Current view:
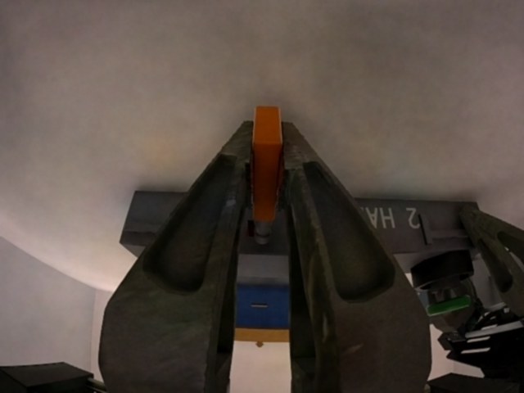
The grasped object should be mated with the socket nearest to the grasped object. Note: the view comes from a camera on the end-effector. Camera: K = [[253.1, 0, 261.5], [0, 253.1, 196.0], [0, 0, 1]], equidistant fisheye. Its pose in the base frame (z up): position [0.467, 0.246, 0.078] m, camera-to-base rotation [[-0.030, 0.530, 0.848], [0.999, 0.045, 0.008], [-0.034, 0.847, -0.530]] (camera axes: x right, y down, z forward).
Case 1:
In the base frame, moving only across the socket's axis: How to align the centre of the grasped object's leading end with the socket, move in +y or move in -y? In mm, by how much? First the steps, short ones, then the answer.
Move right ≈ -3.3 mm, along [-0.03, 1.00, -0.06]
Move away from the camera ≈ 7.3 mm, along [0.01, -0.06, -1.00]
y: -3.3 × 1.0 + 7.3 × -0.06 = -3.7 mm
Final answer: -y, 3.7 mm

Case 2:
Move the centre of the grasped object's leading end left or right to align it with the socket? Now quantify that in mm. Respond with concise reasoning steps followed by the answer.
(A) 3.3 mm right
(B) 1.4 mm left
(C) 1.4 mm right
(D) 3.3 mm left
Leading end at (262, 237), socket at (255, 228)
Gap along the axis ≈ 4.8 mm
Pushed straight in, it lands at (262, 241)
Its miss has a component of 6.4 px right
Scale that way ≈ 1.95 px/mm
Offset = 6.4 / 1.95 = 3.3 mm
Final answer: D

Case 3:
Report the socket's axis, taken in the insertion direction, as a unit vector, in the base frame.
[1.00, 0.03, 0.01]

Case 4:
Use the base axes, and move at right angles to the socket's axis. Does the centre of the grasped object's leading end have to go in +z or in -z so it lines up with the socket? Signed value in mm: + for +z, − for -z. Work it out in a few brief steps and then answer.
Move right ≈ -3.3 mm, along [-0.03, 1.00, -0.06]
Move away from the camera ≈ 7.3 mm, along [0.01, -0.06, -1.00]
z: -3.3 × -0.06 + 7.3 × -1.0 = -7.1 mm
Final answer: -7.1

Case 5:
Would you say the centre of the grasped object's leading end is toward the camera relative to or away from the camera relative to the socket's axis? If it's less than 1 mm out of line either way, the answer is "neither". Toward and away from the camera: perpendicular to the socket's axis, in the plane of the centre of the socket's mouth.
toward

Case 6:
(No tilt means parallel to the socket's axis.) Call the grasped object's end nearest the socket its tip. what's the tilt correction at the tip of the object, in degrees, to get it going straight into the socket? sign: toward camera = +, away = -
-7°

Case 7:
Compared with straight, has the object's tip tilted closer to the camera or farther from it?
Closer to the camera.

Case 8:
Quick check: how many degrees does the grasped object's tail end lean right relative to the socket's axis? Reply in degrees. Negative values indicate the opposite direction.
1
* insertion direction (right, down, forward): [0.00, 0.54, 0.84]
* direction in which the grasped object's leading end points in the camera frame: [-0.02, 0.64, 0.77]
